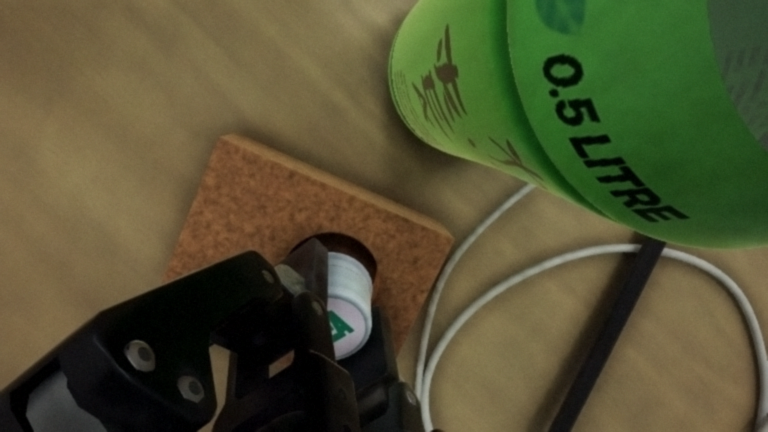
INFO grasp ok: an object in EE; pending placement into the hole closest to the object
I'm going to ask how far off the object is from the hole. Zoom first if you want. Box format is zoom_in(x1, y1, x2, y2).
zoom_in(240, 180, 430, 370)
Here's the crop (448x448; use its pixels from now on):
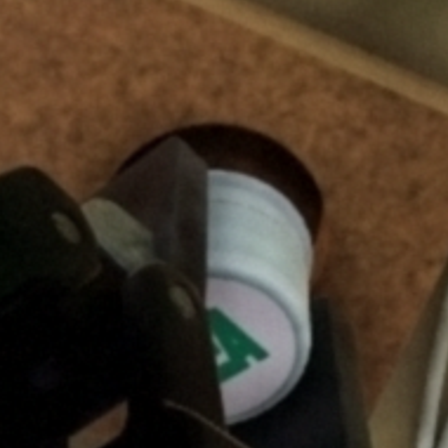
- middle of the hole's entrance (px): [213, 235]
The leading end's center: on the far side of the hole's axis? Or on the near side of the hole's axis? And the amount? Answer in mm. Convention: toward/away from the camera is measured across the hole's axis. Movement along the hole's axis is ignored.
2 mm to the far side
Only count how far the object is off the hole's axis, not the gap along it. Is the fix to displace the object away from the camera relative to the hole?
No
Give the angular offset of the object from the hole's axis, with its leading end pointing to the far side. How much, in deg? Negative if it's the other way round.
-12.7
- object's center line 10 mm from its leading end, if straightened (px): [209, 281]
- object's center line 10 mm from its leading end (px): [209, 294]
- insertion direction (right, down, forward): [-0.09, -0.22, 0.97]
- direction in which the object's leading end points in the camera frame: [-0.08, -0.43, 0.90]
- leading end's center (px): [211, 257]
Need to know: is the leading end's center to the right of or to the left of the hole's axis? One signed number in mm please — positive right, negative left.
0
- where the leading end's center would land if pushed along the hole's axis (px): [211, 248]
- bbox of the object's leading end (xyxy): [108, 169, 312, 339]
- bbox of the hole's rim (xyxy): [95, 123, 328, 343]
